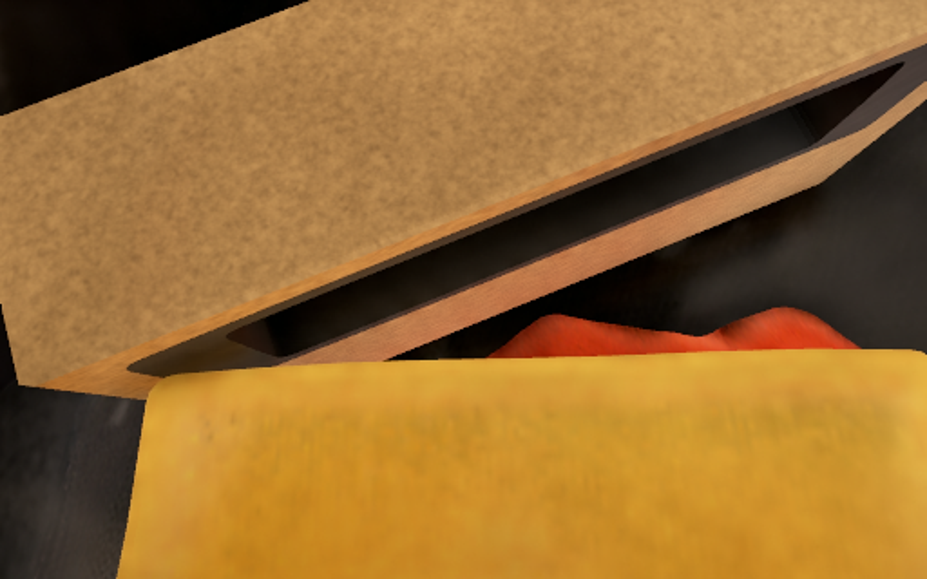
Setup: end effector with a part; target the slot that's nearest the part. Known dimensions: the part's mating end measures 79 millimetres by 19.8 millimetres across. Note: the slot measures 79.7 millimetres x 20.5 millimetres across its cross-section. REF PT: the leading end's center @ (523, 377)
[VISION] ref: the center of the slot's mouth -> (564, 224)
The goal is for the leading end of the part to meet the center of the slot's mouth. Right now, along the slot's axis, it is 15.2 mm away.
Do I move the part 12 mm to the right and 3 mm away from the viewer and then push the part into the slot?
No. Tilt the part's tail end 19° to the right and 14° away from the viewer, pivoting on its leading end. Then make that move, and push it straight in.

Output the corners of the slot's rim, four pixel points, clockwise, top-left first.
(216, 334), (913, 56), (818, 144), (281, 360)

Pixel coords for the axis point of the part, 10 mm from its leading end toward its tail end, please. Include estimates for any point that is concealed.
(527, 469)

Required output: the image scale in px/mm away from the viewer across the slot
2.3

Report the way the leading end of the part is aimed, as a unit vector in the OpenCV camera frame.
[0.00, -0.92, 0.40]

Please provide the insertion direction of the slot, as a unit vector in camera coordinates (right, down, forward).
[-0.37, -0.90, 0.23]

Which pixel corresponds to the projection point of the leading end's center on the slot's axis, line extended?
(618, 339)
